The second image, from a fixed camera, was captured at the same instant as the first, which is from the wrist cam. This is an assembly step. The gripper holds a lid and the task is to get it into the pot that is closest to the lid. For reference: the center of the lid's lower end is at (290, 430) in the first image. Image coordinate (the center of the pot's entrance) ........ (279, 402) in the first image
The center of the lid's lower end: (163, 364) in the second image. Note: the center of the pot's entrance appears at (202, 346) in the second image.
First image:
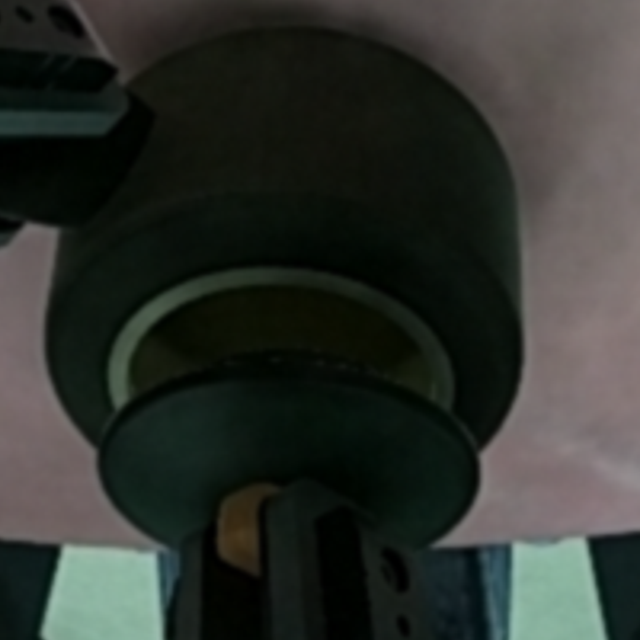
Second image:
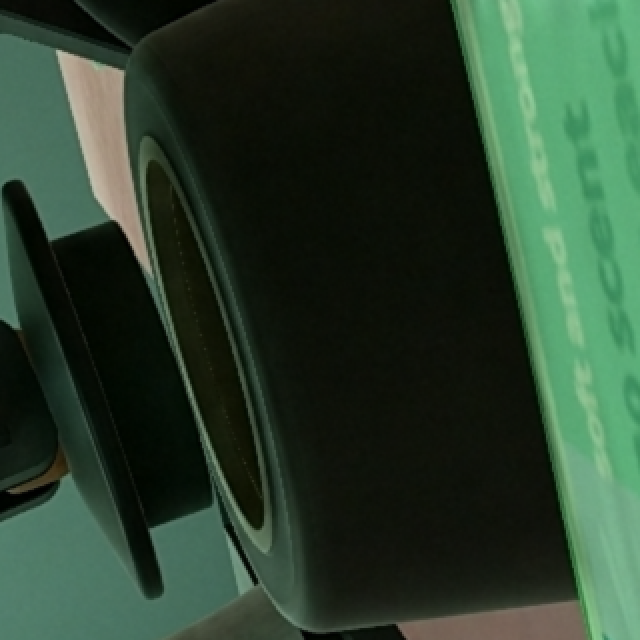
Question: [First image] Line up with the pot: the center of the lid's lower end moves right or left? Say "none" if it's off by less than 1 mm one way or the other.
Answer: Left
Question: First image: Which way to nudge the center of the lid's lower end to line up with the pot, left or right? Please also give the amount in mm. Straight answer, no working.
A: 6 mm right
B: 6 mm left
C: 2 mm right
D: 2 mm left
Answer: D
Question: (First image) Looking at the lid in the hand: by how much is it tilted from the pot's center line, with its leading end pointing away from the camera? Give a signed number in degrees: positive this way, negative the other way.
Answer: -3
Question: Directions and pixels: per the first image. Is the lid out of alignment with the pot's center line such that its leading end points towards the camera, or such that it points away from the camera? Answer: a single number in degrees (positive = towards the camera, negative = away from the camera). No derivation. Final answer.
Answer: 3
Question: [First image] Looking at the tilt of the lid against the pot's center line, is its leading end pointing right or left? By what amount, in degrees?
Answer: 0 deg
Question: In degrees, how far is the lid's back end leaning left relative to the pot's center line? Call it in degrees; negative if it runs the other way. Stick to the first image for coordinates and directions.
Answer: 0
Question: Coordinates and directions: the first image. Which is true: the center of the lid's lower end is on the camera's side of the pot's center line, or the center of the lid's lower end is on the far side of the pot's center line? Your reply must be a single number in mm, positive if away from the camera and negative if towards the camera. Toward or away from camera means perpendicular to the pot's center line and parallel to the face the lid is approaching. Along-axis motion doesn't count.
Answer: 0
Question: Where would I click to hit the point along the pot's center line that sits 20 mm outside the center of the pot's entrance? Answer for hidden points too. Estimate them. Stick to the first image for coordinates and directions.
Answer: (272, 498)
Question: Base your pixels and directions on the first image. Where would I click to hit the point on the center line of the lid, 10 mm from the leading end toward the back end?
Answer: (288, 480)
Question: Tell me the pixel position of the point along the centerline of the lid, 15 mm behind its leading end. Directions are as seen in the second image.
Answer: (60, 399)
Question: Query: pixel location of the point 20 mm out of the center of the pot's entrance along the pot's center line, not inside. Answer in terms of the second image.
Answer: (65, 386)
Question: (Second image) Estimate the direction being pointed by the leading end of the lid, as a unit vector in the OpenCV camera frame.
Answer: [0.94, -0.33, 0.05]
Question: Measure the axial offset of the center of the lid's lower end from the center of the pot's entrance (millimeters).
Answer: 6 mm
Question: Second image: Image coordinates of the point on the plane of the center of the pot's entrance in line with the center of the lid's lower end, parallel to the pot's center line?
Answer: (205, 351)
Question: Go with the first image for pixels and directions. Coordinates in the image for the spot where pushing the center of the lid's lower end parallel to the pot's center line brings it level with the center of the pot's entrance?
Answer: (292, 402)
